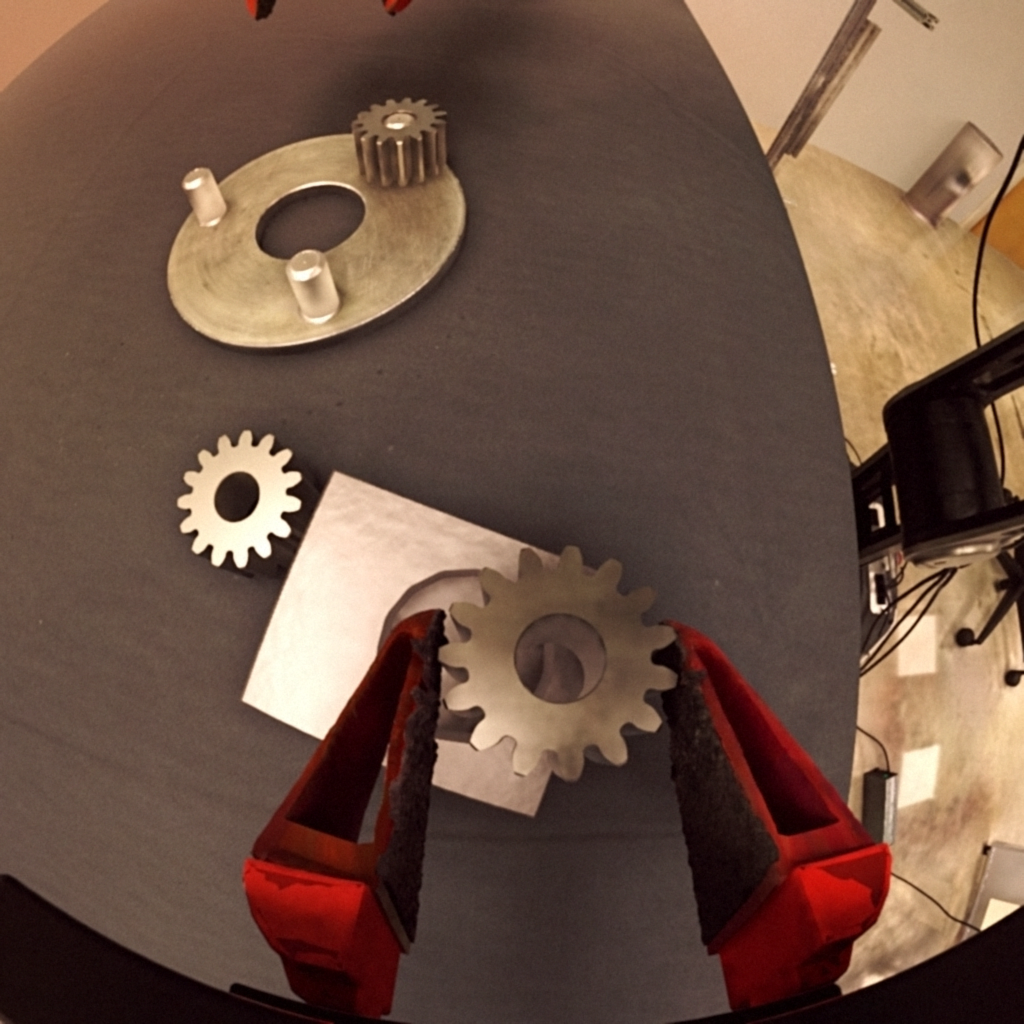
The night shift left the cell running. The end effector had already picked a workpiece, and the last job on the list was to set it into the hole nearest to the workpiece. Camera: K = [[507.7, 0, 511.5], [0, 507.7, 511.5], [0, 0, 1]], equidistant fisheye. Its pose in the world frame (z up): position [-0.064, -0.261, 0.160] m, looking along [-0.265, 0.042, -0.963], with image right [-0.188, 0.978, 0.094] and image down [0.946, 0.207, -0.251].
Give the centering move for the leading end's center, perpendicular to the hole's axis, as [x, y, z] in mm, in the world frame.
[-0.7, -18.6, 0.0]
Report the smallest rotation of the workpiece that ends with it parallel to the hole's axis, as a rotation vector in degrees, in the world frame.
[-7, 10, 0]
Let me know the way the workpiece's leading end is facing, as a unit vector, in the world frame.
[0.18, 0.12, -0.98]
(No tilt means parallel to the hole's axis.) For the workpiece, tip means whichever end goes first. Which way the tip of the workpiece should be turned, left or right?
It should be turned to the left.
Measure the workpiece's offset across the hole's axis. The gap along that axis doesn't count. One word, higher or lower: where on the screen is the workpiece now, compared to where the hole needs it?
lower
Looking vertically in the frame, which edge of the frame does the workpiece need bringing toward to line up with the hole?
The top edge
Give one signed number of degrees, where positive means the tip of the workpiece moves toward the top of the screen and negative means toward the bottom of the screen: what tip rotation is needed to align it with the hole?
11
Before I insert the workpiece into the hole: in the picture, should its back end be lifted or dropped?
Dropped
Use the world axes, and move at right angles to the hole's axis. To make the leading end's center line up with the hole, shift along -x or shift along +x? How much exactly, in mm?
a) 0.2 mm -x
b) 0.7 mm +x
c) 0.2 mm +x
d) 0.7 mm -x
d
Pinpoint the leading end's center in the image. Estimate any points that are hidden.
(549, 677)
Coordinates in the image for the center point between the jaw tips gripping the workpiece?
(551, 645)
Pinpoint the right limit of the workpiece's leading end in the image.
(644, 672)
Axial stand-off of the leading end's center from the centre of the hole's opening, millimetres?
Hard to tell from nearly end-on: about 4 to 17 mm. A look from the side would settle it.
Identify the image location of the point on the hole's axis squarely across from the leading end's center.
(465, 658)
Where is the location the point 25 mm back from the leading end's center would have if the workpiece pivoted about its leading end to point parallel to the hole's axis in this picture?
(574, 686)
